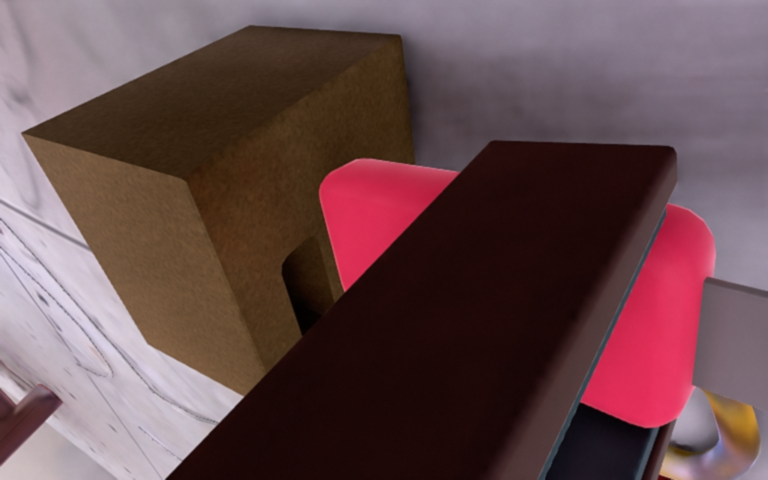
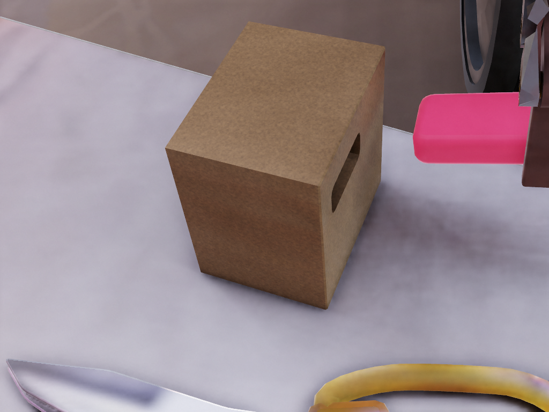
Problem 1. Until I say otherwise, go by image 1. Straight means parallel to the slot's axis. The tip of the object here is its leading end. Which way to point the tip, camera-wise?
Toward the camera.

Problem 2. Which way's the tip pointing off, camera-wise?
Away from the camera.

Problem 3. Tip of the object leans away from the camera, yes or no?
Yes

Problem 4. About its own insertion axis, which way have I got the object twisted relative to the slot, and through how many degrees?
Clockwise, through 6 degrees.

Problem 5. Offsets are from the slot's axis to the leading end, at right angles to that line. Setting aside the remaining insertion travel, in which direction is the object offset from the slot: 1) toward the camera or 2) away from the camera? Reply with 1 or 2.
1

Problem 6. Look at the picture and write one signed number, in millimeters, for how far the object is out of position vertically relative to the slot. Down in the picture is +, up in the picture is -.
-14.6 mm

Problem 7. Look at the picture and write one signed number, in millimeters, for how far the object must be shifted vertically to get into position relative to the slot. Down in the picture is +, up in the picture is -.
+14.6 mm
